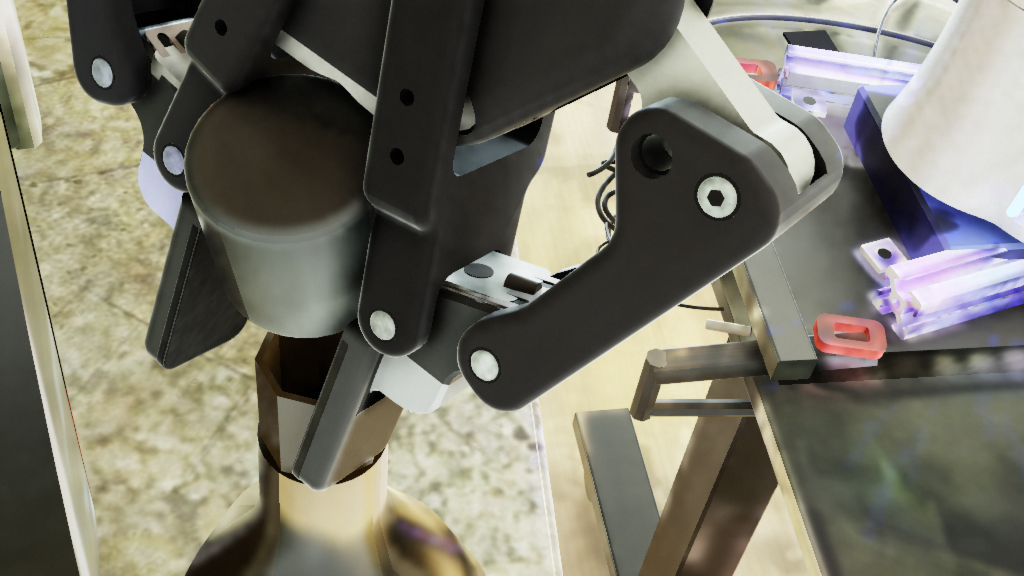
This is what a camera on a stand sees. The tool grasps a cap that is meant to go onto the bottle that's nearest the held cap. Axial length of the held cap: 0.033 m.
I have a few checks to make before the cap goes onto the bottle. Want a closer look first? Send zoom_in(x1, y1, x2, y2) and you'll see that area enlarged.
zoom_in(60, 0, 620, 560)
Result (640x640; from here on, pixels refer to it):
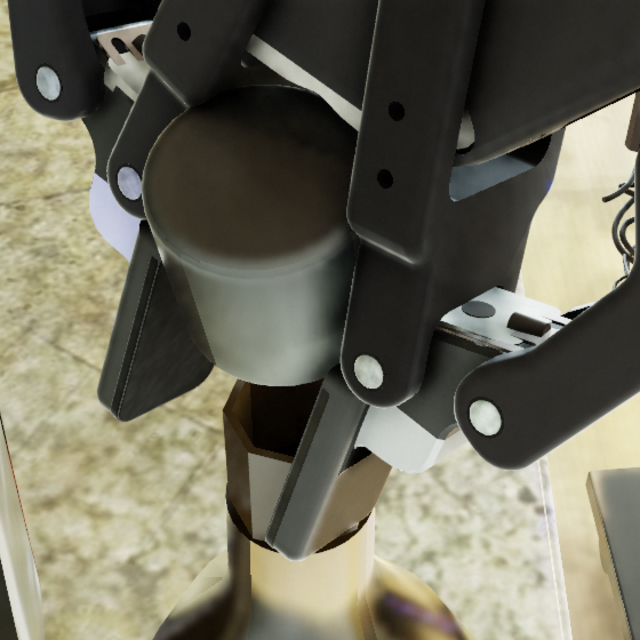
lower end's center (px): [287, 299]
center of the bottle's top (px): [300, 405]
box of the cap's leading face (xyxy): [185, 214, 389, 390]
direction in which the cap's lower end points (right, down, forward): [-0.03, 0.49, 0.87]

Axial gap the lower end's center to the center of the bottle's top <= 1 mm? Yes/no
no
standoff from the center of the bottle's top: 30 mm
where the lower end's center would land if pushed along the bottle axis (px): [289, 421]
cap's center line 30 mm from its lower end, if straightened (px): [285, 149]

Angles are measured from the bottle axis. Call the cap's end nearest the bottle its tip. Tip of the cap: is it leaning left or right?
Right.

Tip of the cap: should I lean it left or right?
Left.

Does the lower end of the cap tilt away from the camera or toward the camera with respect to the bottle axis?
away

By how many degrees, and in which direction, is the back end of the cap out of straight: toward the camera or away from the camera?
11.7°, toward the camera

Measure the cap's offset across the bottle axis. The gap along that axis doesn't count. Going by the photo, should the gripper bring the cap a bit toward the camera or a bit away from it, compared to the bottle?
A bit away from the camera, 3 mm.

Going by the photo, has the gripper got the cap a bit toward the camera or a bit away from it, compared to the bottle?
A bit toward the camera, 3 mm.
